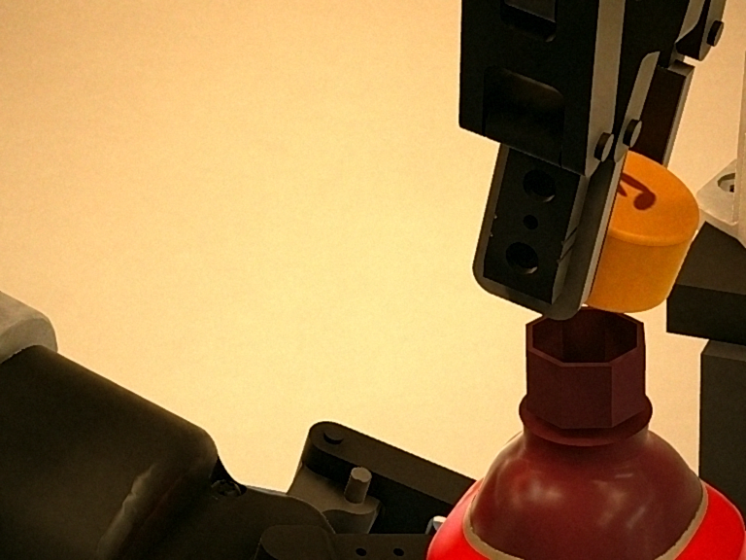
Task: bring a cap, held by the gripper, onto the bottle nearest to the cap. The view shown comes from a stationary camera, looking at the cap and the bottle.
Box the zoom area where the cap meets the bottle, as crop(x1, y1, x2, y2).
crop(476, 90, 746, 360)
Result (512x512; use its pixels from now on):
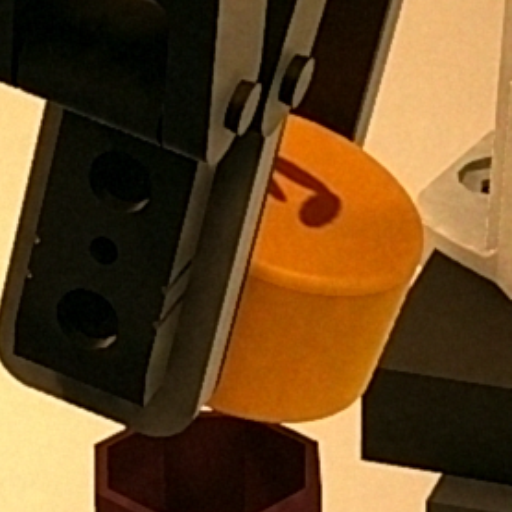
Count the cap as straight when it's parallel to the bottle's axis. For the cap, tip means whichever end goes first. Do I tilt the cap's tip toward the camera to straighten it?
Yes.
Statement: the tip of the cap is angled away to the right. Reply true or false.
false
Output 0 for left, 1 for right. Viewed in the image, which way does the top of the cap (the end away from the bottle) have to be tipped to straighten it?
0
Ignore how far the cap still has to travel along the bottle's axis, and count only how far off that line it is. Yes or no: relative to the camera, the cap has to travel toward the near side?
No
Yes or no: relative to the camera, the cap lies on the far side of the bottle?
No
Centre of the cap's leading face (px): (228, 327)
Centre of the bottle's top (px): (207, 466)
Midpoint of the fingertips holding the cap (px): (176, 257)
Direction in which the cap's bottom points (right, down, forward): [-0.29, 0.76, 0.58]
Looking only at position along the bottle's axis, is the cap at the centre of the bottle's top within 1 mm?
No
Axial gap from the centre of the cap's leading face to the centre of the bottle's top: 17 mm
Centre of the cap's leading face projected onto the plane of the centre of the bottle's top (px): (228, 471)
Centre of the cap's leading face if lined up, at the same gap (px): (206, 322)
